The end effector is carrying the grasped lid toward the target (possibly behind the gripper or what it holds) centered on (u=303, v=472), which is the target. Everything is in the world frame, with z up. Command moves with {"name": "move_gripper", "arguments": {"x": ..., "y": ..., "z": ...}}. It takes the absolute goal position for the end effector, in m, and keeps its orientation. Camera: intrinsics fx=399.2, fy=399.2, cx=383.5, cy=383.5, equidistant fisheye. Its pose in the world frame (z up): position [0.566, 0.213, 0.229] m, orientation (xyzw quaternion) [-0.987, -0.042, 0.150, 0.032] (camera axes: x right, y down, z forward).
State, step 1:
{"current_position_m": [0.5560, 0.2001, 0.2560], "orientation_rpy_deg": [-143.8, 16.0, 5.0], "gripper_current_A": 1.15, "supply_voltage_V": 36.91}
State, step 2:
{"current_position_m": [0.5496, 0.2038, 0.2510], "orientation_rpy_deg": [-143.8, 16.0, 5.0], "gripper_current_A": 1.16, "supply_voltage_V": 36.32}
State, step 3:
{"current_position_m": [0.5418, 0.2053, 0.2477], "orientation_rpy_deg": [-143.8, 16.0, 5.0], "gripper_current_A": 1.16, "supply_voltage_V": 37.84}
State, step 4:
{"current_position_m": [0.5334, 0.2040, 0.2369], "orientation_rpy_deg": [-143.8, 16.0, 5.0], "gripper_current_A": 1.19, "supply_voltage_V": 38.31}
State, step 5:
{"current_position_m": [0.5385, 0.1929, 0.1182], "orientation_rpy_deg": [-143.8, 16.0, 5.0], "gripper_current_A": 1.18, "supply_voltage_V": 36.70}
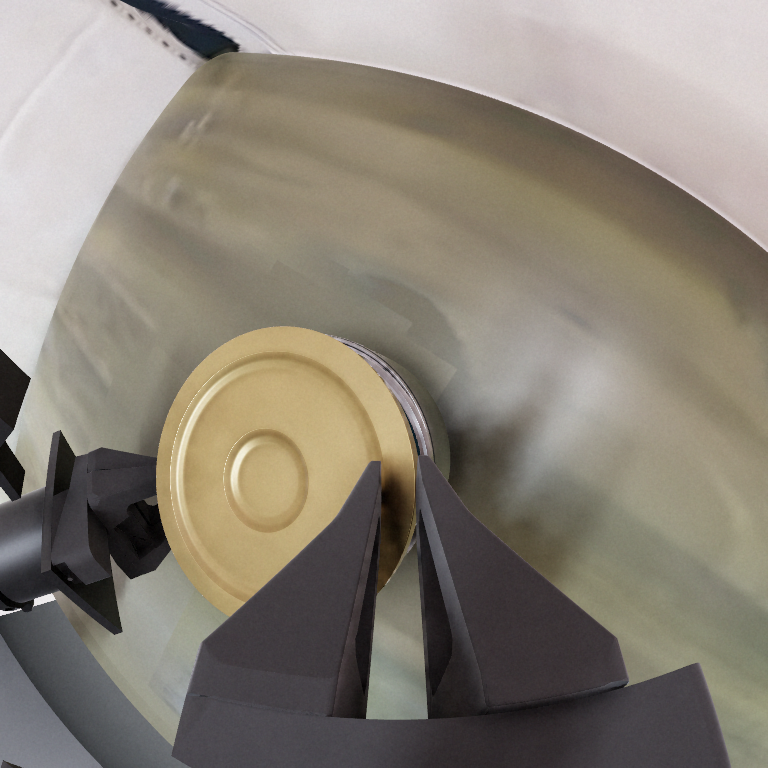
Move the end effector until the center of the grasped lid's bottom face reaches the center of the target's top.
{"name": "move_gripper", "arguments": {"x": 0.5397, "y": 0.1935, "z": 0.0964}}
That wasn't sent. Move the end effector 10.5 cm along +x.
{"name": "move_gripper", "arguments": {"x": 0.6435, "y": 0.1929, "z": 0.1182}}
